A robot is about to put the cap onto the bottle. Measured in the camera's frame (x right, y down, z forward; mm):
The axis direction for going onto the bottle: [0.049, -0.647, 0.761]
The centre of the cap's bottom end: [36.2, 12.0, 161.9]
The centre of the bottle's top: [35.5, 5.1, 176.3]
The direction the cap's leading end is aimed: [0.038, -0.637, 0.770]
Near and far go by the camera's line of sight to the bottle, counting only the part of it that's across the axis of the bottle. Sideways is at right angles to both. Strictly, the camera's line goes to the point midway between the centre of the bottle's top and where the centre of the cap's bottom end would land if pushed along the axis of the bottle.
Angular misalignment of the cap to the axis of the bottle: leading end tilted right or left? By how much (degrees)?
1° left
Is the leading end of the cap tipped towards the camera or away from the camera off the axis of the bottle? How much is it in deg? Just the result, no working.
1° away
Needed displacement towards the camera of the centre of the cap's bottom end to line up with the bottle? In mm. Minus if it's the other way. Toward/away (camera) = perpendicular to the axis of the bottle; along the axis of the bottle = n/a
-4
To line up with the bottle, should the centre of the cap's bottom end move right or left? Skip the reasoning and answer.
left
